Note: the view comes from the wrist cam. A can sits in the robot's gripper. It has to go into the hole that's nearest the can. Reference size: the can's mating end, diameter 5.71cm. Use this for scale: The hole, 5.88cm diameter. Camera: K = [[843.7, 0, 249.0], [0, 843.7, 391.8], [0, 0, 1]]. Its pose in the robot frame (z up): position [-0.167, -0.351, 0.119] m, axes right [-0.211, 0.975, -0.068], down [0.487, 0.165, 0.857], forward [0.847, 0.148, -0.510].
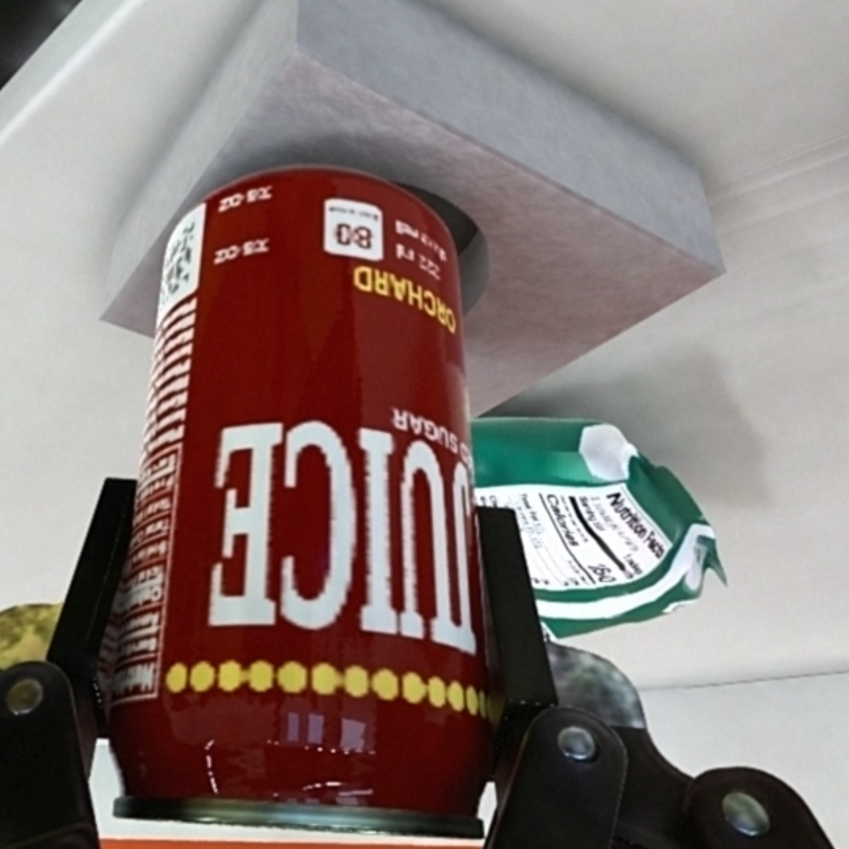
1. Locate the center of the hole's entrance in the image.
[350, 277]
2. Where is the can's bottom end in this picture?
[310, 246]
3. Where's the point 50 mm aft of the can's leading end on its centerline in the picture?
[304, 477]
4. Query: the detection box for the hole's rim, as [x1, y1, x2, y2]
[214, 178, 491, 352]
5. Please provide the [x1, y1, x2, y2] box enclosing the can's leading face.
[188, 159, 435, 312]
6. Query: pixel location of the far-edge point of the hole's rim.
[345, 352]
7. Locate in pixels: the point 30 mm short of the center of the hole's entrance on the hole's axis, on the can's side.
[349, 396]
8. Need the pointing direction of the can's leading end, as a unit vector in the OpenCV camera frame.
[0.05, -0.88, 0.46]
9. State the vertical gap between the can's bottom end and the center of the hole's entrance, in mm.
3 mm
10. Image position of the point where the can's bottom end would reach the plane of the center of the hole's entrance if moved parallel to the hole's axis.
[310, 234]
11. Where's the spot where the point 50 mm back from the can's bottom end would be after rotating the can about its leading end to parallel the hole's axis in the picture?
[300, 470]
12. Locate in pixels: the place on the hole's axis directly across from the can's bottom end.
[350, 288]
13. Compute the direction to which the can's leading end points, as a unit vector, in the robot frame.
[-0.05, -0.03, -1.00]
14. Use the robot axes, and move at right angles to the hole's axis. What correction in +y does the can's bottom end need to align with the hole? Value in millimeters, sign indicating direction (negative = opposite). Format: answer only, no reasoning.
12
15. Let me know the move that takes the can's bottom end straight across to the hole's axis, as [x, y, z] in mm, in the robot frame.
[10.8, 11.9, 0.0]
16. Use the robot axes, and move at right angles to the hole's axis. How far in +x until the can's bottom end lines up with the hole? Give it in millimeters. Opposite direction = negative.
11
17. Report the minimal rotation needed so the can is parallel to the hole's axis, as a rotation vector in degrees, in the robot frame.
[2, -3, 0]
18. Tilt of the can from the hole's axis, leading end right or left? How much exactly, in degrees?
left, 1 degree
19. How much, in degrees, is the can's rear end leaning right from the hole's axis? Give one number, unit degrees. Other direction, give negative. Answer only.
1
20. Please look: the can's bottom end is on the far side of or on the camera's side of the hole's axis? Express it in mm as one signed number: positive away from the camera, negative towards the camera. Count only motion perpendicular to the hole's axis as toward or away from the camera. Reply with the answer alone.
-14
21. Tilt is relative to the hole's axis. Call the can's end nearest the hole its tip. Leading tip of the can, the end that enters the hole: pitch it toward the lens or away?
Away
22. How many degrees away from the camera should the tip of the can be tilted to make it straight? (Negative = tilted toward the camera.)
3°
